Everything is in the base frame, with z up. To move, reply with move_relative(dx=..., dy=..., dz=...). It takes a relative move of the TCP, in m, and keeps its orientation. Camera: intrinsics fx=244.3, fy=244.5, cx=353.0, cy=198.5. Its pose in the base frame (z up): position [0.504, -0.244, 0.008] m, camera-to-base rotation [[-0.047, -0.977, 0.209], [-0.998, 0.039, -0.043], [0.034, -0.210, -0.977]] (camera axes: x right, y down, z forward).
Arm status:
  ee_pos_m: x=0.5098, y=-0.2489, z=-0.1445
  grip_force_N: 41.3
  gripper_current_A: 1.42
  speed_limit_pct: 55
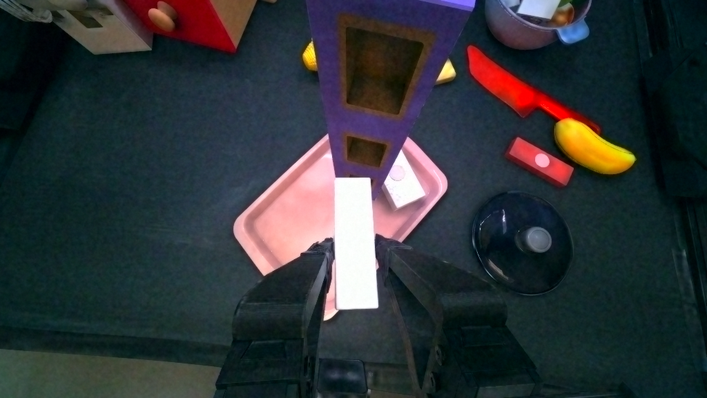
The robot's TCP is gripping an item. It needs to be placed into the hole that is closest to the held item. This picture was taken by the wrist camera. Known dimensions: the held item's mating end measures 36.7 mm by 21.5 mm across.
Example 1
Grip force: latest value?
41.3 N
